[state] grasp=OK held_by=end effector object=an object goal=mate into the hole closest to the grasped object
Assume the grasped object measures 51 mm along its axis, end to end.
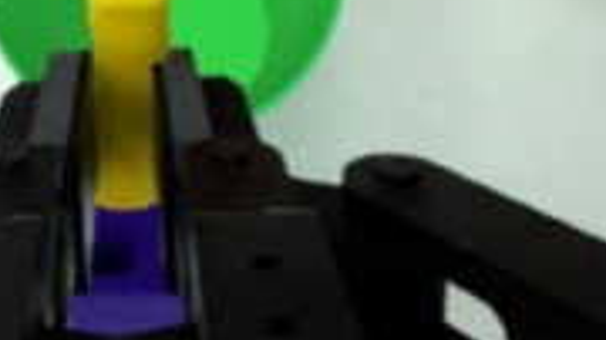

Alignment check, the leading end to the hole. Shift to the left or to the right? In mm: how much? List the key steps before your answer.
Leading end at (125, 191), hole at (103, 251)
Gap along the axis ≈ 23.5 mm
Pushed straight in, it lands at (123, 260)
Its miss has a component of 20.3 px to the right
Scale that way ≈ 5.04 px/mm
Offset = 20.3 / 5.04 = 4.0 mm
=> Left, 4.0 mm
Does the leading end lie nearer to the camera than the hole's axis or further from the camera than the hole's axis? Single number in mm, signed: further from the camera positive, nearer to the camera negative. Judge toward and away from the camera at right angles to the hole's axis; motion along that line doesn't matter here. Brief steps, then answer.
Leading end at (125, 191), hole at (103, 251)
Gap along the axis ≈ 23.5 mm
Pushed straight in, it lands at (123, 260)
Its miss has a component of 8.4 px nearer to the camera
Scale that way ≈ 4.51 px/mm
Offset = 8.4 / 4.51 = 1.9 mm
=> -1.9
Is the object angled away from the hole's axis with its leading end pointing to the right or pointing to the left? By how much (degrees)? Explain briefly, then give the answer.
Leading end at (125, 191)
30 mm back along its center line: (126, 79)
If it were straight, that would be at (127, 82)
The difference has a component of 1.4 px to the left
At about 6.2 px/mm, that's 1.4 / 6.2 = 0.2 mm
Its tail end leans asin(0.2 / 30) = 0° that way
=> 0°
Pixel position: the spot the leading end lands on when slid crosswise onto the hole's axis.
(103, 182)
